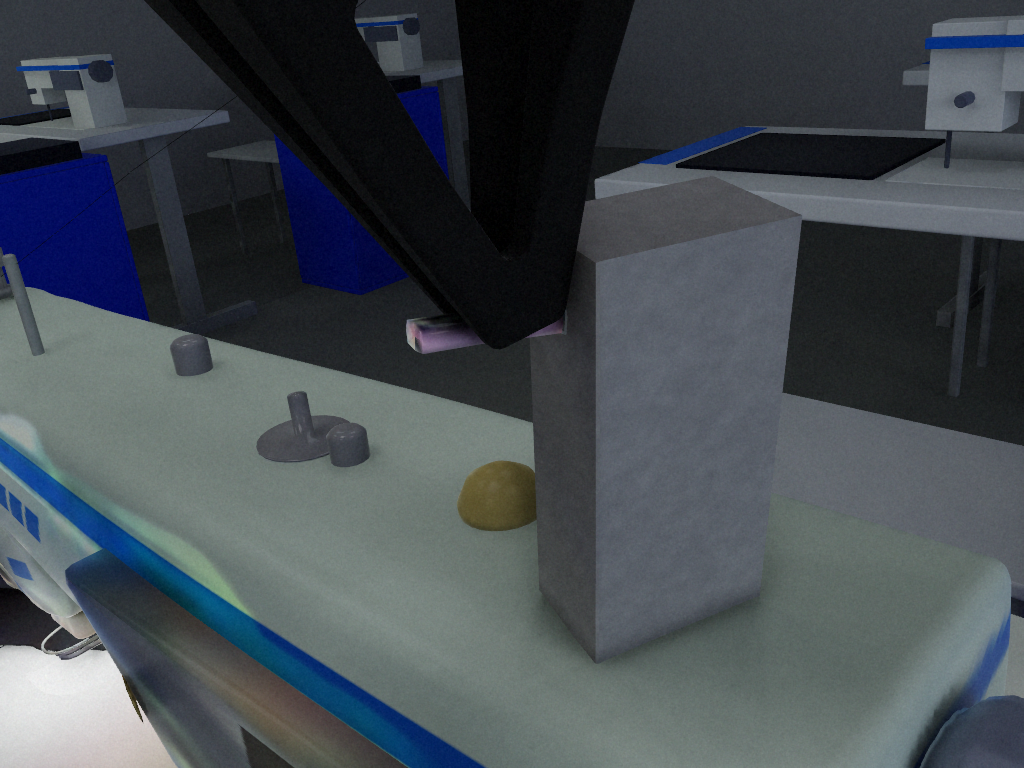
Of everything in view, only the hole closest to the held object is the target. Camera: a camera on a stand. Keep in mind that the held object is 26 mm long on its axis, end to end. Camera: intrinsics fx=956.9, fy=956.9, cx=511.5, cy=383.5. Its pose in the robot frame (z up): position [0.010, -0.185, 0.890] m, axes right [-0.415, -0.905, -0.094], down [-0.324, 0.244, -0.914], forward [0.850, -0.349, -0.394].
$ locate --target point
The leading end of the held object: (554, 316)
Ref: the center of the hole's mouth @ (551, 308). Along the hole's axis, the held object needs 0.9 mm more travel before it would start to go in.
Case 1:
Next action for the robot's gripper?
Tilt the held object's rear end 5° down in the image and 3° away from the camera, pivoting on its leading end. Move the held object 2 mm up in the image and 3 mm away from the camera. Then slide it straight in.
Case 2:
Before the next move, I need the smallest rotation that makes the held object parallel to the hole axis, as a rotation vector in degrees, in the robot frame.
[-6, 0, -1]
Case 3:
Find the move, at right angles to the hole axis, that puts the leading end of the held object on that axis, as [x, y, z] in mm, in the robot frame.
[3.2, 0.0, 0.5]
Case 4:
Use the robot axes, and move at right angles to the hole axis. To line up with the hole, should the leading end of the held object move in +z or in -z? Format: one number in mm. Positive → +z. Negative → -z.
0
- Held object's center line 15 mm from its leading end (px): (475, 328)
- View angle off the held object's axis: 63°
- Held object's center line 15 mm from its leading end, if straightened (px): (475, 336)
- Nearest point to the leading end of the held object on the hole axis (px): (546, 309)
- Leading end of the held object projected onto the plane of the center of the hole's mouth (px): (559, 315)
